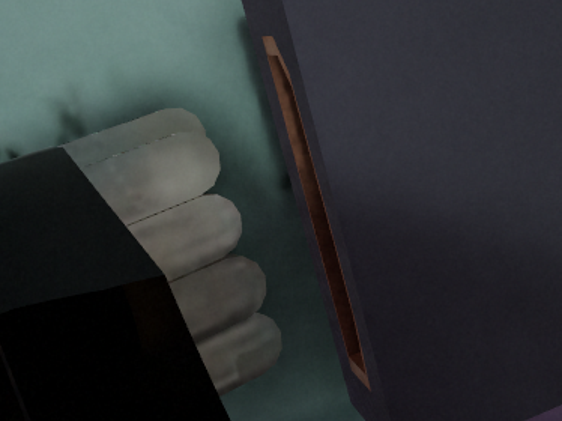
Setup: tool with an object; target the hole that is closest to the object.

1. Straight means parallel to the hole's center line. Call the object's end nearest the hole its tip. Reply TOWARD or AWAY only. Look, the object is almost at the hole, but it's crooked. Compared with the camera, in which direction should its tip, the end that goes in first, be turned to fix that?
TOWARD

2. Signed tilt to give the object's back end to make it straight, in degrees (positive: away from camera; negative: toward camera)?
+11°

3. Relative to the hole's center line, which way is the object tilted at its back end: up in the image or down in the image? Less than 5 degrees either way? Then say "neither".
neither

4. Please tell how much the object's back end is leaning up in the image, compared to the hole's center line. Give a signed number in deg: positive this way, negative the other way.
-4

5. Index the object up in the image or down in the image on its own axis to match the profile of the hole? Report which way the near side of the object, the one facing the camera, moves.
down

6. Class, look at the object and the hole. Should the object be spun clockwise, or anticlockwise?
clockwise

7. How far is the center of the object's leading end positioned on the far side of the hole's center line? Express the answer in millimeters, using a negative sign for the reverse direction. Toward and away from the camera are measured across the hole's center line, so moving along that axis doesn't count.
15

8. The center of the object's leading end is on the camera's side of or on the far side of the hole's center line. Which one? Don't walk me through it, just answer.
far side
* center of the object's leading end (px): (244, 231)
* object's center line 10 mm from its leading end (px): (188, 256)
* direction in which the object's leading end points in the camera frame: [0.87, -0.34, 0.36]
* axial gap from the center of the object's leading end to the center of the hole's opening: 8 mm
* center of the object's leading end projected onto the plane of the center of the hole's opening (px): (291, 215)
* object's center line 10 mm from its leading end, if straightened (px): (184, 252)
